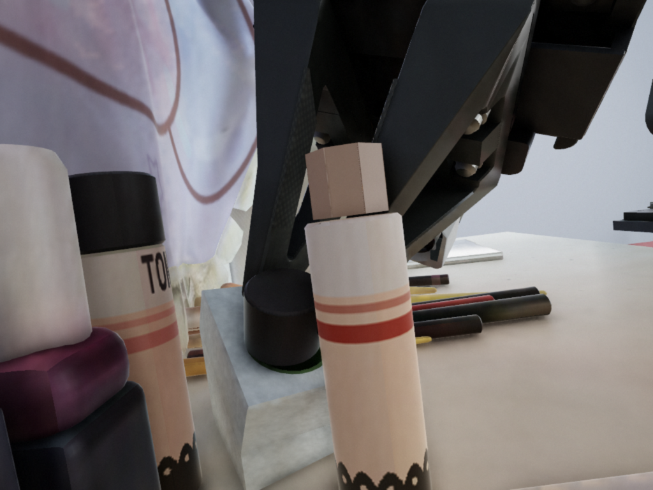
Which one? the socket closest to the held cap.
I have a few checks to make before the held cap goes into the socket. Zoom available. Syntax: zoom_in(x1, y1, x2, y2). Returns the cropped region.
zoom_in(190, 270, 350, 430)
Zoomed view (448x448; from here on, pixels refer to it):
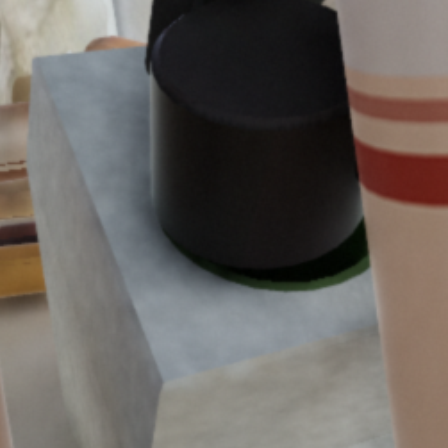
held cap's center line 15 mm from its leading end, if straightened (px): (285, 58)
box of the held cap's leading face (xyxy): [151, 127, 366, 274]
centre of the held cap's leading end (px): (260, 194)
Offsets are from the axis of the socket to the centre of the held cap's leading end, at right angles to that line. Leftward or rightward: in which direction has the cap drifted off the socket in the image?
Leftward
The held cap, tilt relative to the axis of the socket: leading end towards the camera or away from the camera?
away
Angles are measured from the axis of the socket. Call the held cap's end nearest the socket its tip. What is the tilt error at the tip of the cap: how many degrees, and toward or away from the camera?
3° away from the camera
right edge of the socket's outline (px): (383, 219)
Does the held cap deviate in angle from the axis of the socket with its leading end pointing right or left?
right
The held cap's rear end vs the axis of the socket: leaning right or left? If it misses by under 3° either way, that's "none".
left
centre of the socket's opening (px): (276, 201)
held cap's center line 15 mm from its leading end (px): (268, 60)
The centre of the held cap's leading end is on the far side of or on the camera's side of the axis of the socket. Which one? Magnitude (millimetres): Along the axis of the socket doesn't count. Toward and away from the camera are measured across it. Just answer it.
camera's side, 1.6 mm
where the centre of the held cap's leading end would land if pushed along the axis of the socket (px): (257, 209)
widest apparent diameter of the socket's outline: 219 px
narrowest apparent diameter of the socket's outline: 144 px
